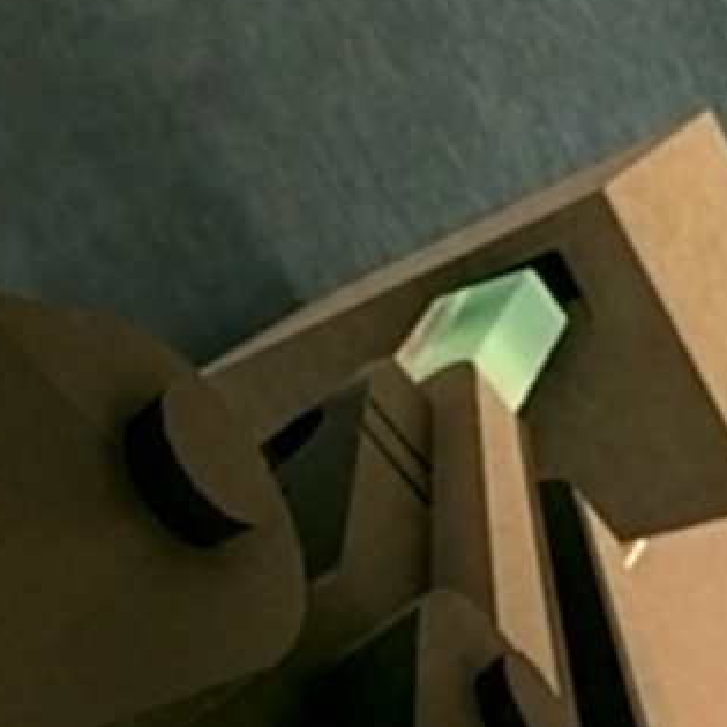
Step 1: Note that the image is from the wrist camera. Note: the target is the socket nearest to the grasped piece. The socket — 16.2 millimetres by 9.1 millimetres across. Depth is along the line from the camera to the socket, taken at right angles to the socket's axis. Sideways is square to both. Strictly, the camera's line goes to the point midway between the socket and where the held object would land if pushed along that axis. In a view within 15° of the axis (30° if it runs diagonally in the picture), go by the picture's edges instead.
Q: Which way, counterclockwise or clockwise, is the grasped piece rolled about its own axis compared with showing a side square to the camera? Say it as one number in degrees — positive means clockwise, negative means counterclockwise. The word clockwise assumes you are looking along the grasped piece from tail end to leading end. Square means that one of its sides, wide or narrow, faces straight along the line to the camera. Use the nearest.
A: 30
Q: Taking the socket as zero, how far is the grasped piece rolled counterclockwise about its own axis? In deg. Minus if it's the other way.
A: -3
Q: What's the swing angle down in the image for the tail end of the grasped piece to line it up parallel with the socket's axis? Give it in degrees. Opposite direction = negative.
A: -13
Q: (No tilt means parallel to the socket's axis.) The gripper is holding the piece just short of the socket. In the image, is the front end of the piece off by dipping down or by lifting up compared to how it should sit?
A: up
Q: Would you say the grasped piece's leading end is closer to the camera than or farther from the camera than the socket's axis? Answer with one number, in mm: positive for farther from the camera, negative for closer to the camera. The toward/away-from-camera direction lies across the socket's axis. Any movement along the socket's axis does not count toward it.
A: -1.6
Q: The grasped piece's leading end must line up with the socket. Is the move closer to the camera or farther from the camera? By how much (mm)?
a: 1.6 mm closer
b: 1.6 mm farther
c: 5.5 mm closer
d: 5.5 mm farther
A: b
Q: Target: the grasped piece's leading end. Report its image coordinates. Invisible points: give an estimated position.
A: (500, 308)
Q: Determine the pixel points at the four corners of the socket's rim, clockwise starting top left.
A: (450, 294), (557, 246), (595, 319), (486, 362)
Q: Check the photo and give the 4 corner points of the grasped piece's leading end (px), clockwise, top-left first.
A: (435, 297), (532, 265), (569, 319), (472, 346)
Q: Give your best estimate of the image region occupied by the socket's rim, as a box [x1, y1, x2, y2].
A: [450, 246, 595, 362]
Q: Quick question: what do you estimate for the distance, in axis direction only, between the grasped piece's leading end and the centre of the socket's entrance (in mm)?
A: 5.3 mm
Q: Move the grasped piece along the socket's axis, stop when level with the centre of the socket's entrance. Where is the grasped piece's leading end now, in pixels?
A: (522, 290)
